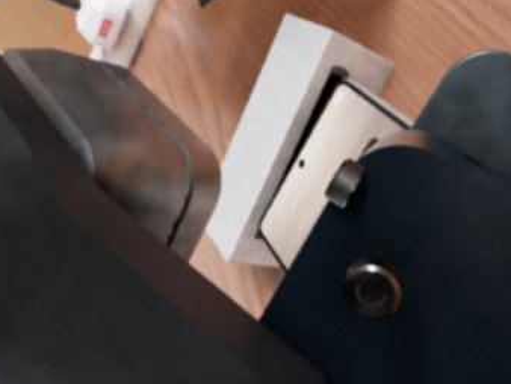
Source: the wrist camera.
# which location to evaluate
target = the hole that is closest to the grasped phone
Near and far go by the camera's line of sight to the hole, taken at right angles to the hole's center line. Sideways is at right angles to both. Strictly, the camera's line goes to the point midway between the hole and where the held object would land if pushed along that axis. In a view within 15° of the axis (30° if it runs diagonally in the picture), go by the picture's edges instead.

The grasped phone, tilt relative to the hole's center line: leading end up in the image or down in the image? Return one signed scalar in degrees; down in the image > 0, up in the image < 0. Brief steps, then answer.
Leading end at [301, 157]
20 mm back along its center line: [325, 183]
If it were straight, that would be at [326, 177]
The difference has a component of 5.1 px down in the image
At about 2.52 px/mm, that's 5.1 / 2.52 = 2.0 mm
Its rear end leans asin(2.0 / 20) = 6° that way, so its leading end points up in the image
=> -6
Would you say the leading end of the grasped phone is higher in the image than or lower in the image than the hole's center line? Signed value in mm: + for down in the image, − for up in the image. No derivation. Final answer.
-0.5
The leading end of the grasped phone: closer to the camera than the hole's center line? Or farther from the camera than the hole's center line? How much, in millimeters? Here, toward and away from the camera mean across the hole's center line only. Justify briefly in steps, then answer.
Leading end at [301, 157], hole at [300, 157]
Gap along the axis ≈ 6.7 mm
Pushed straight in, it lands at [294, 151]
Its miss has a component of 8.9 px closer to the camera
Scale that way ≈ 1.77 px/mm
Offset = 8.9 / 1.77 = 5.0 mm
=> 5.0 mm closer
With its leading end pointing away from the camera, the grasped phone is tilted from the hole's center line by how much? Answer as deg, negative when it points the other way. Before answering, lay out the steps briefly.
Leading end at [301, 157]
20 mm back along its center line: [325, 183]
If it were straight, that would be at [326, 177]
The difference has a component of 2.6 px farther from the camera
At about 1.83 px/mm, that's 2.6 / 1.83 = 1.4 mm
Its rear end leans asin(1.4 / 20) = 4° that way, so its leading end points closer to the camera
=> -4
